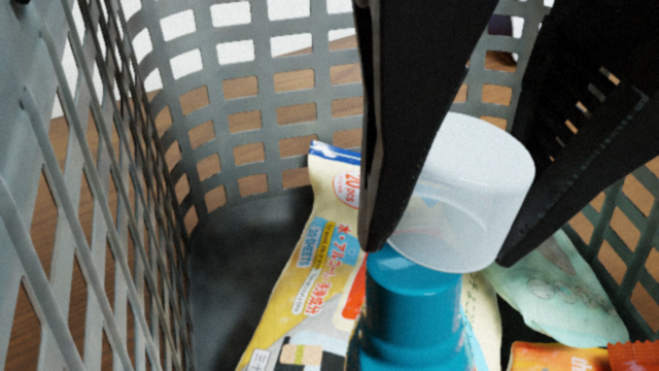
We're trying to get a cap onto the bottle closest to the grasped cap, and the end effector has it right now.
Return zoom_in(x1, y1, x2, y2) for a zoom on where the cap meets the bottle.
zoom_in(300, 100, 570, 370)
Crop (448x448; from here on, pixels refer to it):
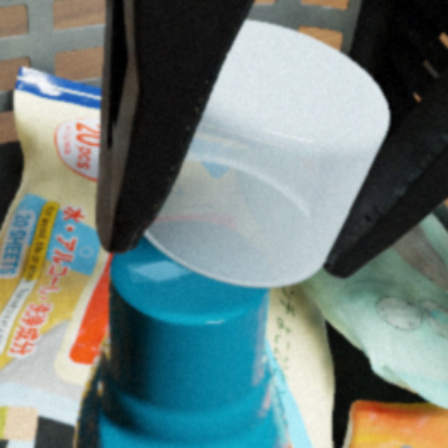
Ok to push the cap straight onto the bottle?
No. Tilt the cap's tail end 14° left and 2° towards the camera, pivoting on its bottom. Move the cap 5.1 mm left. Then slide it straight on.
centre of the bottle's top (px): (190, 264)
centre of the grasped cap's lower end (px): (225, 218)
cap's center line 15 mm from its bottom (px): (255, 140)
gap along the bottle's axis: 9.2 mm
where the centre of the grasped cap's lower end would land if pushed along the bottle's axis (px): (222, 263)
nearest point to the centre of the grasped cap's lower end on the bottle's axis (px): (192, 219)
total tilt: 14°
